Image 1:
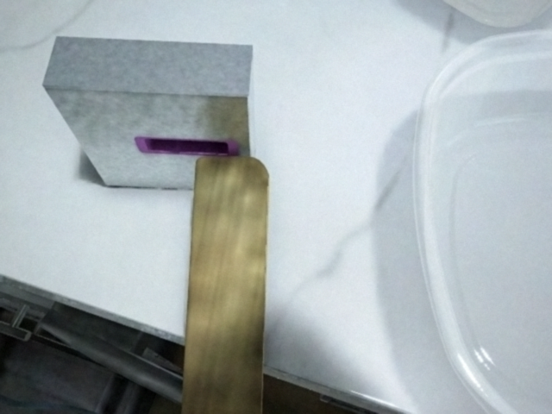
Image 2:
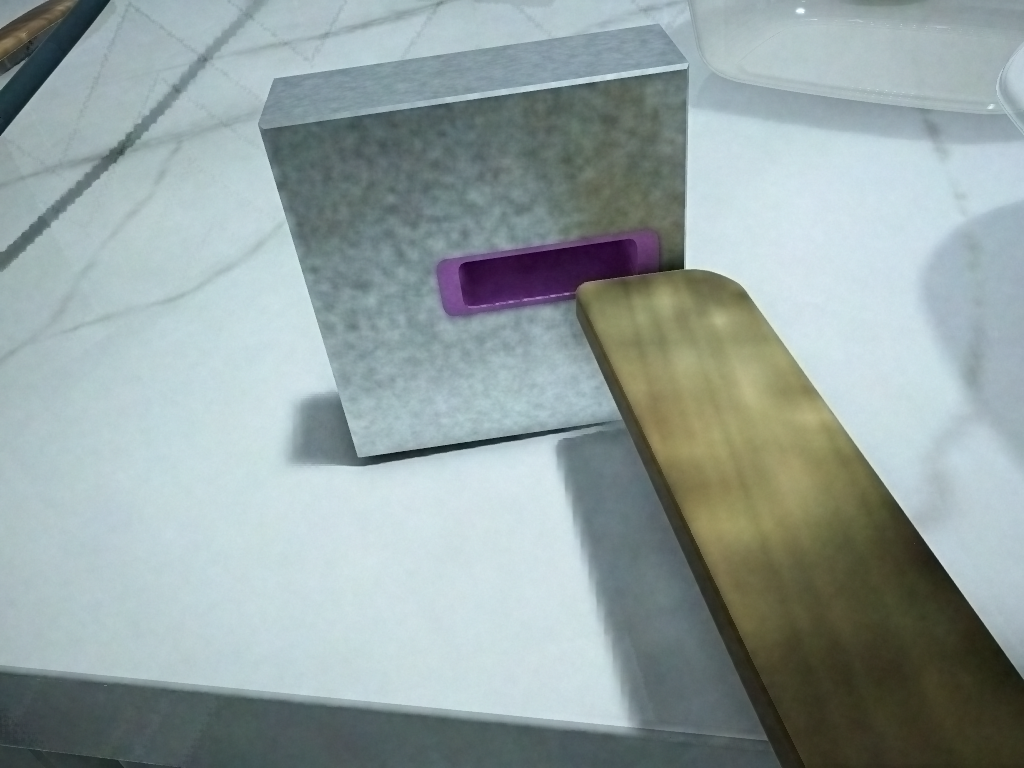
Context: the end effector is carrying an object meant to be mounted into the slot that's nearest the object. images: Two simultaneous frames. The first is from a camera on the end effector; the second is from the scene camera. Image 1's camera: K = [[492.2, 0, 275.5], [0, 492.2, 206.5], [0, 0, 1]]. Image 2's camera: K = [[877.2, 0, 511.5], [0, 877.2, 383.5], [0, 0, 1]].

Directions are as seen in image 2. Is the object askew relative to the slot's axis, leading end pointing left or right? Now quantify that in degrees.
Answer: Left, 2°

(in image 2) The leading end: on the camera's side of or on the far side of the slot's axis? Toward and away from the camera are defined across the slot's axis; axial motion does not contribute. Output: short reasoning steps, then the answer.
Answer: Image 2: leading end at (651, 285), slot at (549, 274)
Image 1: leading end at (234, 158), slot at (187, 147)
Let g be the gap along the axis, d the offset away from image 2's camera, and s the offset to the right in image 2
s ≈ 16.7 mm
In image 2 it looks 6.5 mm out along the axis: 0.53 g + 0.85 d - 0.09 s = 6.5
In image 1 it looks 1.8 mm out along the axis: 0.86 g + 0.46 d - 0.21 s = 1.8
Solving: g = 1.7 mm, d = 8.4 mm
Final answer: Far side

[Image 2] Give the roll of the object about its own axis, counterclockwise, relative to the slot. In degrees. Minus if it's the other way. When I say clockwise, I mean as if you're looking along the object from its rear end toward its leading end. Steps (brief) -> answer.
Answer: Across its leading end, its midline runs from (596, 290) to (706, 281)
Matched to the slot, that would run from (597, 294) to (706, 277)
So it's rolled about 4° clockwise
Final answer: -4

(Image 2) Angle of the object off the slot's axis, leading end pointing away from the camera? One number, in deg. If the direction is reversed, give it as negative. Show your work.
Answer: Leading end at (651, 285)
50 mm back along its center line: (741, 452)
If it were straight, that would be at (732, 479)
The difference has a component of 21.1 px towards the camera
At about 5.13 px/mm, that's 21.1 / 5.13 = 4.1 mm
Its rear end leans asin(4.1 / 50) = 5° that way, so its leading end points away from the camera
Final answer: 5

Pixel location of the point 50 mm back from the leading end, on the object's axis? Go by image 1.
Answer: (226, 277)

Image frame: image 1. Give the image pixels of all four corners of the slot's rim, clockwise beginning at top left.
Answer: (143, 138), (227, 142), (229, 155), (149, 151)

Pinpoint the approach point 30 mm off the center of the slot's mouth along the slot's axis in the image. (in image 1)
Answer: (178, 217)

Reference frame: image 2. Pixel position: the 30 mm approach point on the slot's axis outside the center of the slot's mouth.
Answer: (574, 375)

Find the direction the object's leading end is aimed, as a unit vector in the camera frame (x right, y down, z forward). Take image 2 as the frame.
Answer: [-0.10, -0.54, 0.84]

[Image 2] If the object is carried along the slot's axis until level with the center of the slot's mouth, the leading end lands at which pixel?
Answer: (649, 280)

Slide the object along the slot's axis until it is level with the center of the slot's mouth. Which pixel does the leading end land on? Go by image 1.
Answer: (234, 154)

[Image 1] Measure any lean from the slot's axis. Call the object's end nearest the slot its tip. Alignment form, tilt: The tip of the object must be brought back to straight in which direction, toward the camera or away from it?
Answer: The tip must be brought back 5° toward the camera.

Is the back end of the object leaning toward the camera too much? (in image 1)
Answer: Yes
